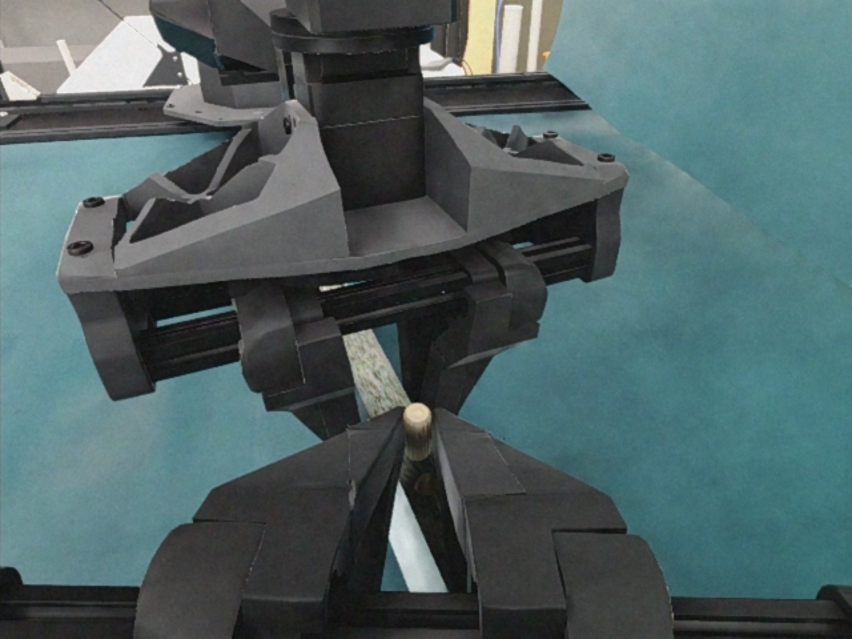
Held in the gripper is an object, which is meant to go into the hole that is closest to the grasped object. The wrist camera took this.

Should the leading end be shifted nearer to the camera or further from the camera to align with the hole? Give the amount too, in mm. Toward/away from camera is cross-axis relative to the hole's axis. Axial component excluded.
9.7 mm nearer
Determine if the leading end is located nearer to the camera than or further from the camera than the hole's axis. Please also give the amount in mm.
9.7 mm further
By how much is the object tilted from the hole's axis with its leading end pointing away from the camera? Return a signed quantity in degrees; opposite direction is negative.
+13.6
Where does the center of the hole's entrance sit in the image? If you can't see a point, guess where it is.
(427,483)
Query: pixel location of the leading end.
(417,452)
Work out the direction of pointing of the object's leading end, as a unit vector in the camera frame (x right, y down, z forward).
[-0.01, 0.64, 0.76]
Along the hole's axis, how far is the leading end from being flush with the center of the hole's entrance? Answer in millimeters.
3.2 mm
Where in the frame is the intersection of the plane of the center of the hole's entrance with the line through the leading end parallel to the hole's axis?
(417,458)
